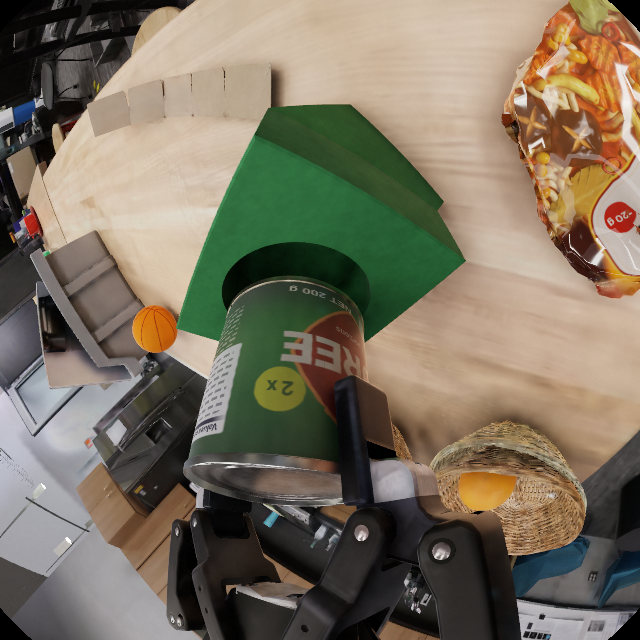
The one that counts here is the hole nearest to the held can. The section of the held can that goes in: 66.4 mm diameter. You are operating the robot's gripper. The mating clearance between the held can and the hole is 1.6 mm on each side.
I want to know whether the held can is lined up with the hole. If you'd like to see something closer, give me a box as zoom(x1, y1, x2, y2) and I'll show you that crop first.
zoom(120, 140, 510, 530)
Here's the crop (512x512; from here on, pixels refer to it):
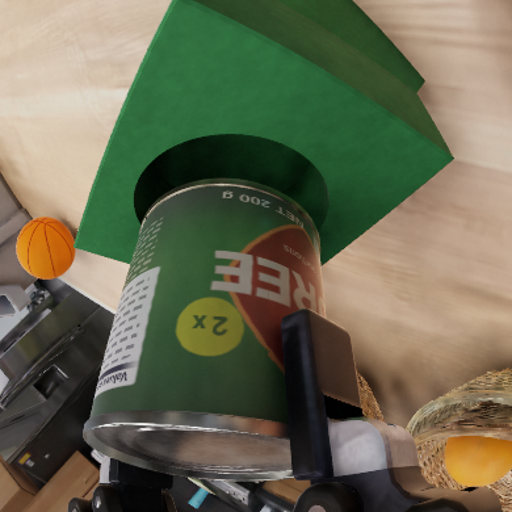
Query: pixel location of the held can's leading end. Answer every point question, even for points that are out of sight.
(229, 250)
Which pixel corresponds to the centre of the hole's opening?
(231, 212)
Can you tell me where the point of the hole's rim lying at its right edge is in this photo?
(327, 213)
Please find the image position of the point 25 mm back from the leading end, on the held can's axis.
(223, 306)
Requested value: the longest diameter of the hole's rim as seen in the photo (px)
195
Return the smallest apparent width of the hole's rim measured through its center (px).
131
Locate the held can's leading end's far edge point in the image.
(228, 301)
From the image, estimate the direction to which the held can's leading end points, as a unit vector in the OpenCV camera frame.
[0.02, -0.71, 0.70]
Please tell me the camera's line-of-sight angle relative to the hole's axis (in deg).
49
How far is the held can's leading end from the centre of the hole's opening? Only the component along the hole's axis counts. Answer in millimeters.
7.8 mm
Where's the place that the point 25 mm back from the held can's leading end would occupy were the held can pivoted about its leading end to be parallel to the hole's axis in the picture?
(228, 311)
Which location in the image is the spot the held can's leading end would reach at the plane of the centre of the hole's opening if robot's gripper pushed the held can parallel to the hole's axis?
(229, 233)
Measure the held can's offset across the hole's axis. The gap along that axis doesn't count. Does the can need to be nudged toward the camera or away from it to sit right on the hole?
Toward it
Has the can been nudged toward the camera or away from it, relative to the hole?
Away from it
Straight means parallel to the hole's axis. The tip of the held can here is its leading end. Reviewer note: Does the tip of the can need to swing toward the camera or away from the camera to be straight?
The tip needs to swing 7° toward the camera.
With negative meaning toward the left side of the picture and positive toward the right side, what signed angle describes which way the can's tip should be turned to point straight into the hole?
-4°
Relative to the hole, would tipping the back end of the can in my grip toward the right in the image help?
Yes
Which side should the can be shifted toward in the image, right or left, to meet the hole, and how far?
Right, 0.7 mm
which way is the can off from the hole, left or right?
left
